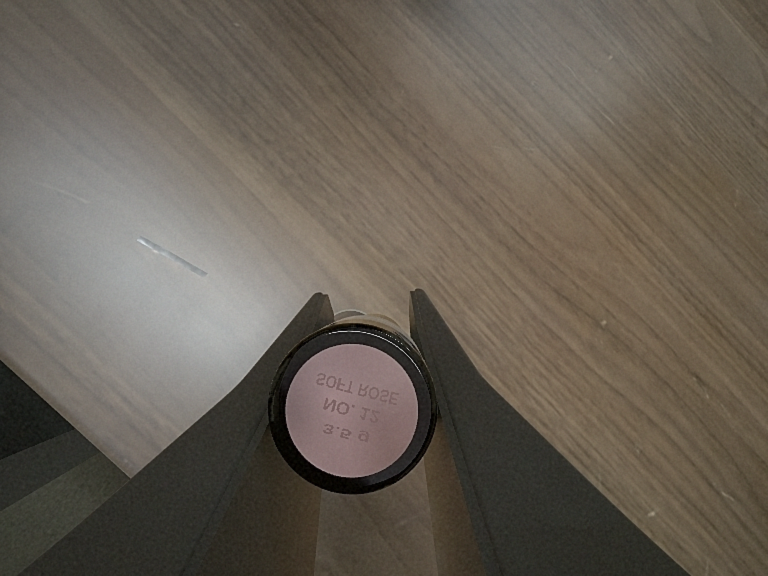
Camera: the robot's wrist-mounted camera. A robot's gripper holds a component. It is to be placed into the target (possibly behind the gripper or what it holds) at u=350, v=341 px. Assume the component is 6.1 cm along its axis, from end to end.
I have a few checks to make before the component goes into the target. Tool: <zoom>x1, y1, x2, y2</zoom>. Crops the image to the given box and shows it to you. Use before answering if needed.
<zoom>280, 230, 550, 500</zoom>
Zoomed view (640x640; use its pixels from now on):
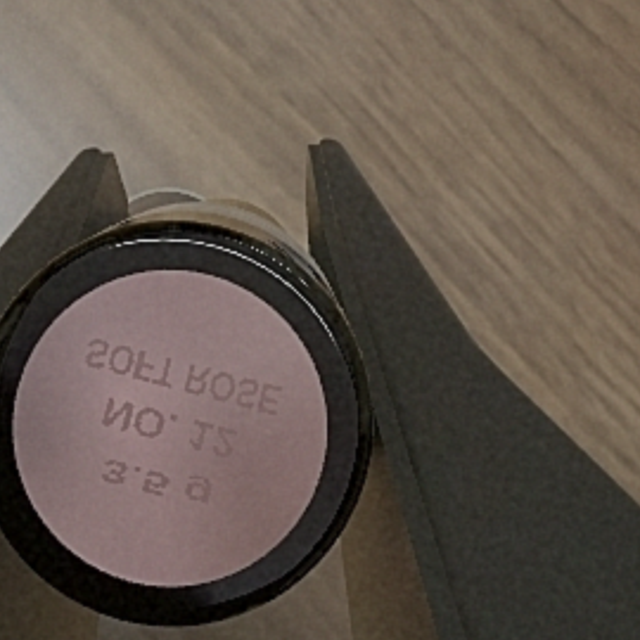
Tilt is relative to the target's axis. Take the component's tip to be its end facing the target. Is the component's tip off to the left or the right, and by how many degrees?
The right, 14°
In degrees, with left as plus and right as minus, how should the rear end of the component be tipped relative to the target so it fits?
-14°
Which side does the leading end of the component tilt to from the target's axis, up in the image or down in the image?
up
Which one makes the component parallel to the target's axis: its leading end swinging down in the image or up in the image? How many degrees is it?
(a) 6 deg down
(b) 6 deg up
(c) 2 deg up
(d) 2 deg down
a
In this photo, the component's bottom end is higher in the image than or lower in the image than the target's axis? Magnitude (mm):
lower, 1.1 mm
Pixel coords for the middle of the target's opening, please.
(168, 263)
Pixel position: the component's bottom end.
(222, 273)
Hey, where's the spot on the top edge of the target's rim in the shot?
(168, 191)
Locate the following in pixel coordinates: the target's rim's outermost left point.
(95, 263)
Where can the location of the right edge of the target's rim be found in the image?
(238, 263)
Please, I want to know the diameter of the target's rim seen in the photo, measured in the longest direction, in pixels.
146 px
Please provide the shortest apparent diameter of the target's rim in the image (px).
141 px
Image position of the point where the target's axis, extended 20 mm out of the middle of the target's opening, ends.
(196, 263)
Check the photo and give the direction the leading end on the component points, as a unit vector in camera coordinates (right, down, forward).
[0.02, 0.02, 1.00]
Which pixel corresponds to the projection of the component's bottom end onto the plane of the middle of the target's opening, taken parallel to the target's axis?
(189, 272)
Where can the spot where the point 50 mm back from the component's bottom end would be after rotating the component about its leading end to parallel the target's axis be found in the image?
(399, 279)
